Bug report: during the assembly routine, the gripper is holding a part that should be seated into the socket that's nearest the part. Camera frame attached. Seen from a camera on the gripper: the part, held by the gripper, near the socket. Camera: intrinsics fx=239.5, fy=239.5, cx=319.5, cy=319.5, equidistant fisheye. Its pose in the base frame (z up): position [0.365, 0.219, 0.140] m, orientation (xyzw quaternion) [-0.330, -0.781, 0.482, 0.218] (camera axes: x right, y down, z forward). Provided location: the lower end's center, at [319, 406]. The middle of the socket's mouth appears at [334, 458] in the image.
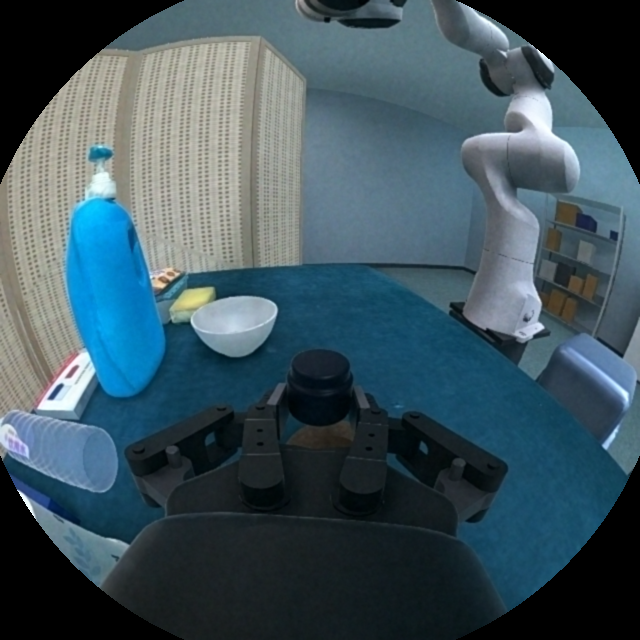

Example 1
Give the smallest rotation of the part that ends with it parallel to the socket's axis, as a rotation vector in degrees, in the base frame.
[-4, 5, 0]
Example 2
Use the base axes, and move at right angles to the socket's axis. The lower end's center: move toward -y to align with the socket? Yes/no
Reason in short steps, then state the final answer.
Move to the right ≈ 13.2 mm, along [-0.63, 0.78, 0.00]
Move further from the camera ≈ -19.3 mm, along [-0.78, -0.63, 0.00]
y: 13.2 × 0.78 + -19.3 × -0.63 = 22.5 mm
Final answer: No
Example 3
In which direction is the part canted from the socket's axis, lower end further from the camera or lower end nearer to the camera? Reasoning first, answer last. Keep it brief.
If it were straight, the part would be seen about 43° from end-on
It's seen about 50° from end-on
Its top leans 50 - 43 = 7° further from the camera, so its lower end points nearer to the camera
Final answer: Nearer
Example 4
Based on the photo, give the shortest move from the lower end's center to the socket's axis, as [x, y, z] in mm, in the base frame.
[6.8, 22.4, 0.0]
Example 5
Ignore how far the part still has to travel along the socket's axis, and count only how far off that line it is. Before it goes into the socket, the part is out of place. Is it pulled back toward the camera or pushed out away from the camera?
Pushed out
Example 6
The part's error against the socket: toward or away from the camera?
Away
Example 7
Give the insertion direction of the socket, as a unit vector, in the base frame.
[0.00, 0.00, -1.00]
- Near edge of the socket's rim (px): [333, 484]
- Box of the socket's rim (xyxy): [305, 436, 364, 484]
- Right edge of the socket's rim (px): [364, 459]
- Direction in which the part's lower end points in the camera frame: [-0.03, 0.94, 0.33]
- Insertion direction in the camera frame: [-0.02, 0.90, 0.44]
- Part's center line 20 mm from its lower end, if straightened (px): [319, 384]
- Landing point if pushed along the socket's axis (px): [318, 436]
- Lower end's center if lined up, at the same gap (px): [338, 431]
